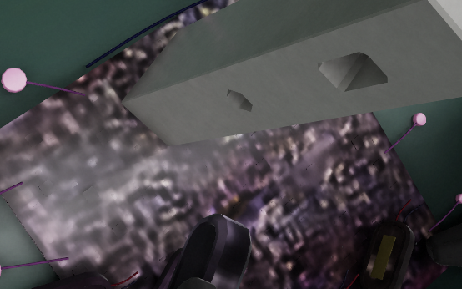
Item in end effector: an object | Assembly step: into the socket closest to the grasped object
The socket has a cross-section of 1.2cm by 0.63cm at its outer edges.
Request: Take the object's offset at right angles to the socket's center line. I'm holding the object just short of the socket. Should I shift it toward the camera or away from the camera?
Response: I should shift it away from the camera.
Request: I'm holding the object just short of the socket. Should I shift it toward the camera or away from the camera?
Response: I should shift it away from the camera.
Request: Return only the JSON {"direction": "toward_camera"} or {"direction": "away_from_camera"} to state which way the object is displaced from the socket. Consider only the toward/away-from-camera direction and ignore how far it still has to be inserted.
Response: {"direction": "toward_camera"}
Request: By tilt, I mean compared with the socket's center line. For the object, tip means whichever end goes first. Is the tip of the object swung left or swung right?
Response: It's swung left.
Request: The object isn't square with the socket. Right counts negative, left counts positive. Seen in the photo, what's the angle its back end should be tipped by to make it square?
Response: 14°
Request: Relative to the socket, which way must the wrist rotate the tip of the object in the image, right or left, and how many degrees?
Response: Right, 14 degrees
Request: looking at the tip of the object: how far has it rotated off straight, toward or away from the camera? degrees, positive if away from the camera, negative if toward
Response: -9°
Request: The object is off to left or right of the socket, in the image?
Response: Left
